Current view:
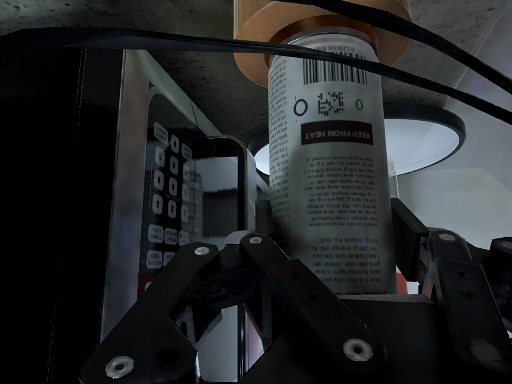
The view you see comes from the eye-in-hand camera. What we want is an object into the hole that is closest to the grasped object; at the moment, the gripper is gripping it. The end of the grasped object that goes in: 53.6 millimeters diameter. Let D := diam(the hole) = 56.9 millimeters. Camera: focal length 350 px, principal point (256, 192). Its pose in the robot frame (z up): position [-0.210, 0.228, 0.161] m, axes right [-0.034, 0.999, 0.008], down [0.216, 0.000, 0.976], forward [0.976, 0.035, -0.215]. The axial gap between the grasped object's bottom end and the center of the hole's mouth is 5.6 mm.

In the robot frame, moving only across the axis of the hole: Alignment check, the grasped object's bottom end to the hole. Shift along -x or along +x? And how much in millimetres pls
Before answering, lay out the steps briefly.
Move right ≈ -1.0 mm, along [-0.24, 0.97, 0.00]
Move to the far side ≈ 3.1 mm, along [0.97, 0.24, 0.00]
x: -1.0 × -0.24 + 3.1 × 0.97 = 3.2 mm
Answer: +x, 3.2 mm
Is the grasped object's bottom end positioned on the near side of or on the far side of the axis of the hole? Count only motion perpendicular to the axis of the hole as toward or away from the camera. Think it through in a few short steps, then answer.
Leading end at (321, 60), hole at (319, 54)
Gap along the axis ≈ 5.6 mm
Pushed straight in, it lands at (321, 50)
Its miss has a component of 3.6 px to the near side
Scale that way ≈ 1.17 px/mm
Offset = 3.6 / 1.17 = 3.1 mm
Answer: Near side
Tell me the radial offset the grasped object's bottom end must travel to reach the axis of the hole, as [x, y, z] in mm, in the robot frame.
[3.2, -0.2, 0.0]
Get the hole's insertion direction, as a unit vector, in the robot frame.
[0.00, 0.00, -1.00]
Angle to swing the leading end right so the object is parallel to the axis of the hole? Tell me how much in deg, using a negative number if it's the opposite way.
-1
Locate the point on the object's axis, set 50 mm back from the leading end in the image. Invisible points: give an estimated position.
(325, 156)
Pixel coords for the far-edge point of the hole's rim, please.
(321, 82)
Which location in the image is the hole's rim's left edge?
(264, 61)
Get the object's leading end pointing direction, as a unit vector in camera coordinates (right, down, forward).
[0.00, -0.98, 0.19]
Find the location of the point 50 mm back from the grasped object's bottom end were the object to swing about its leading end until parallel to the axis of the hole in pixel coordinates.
(326, 155)
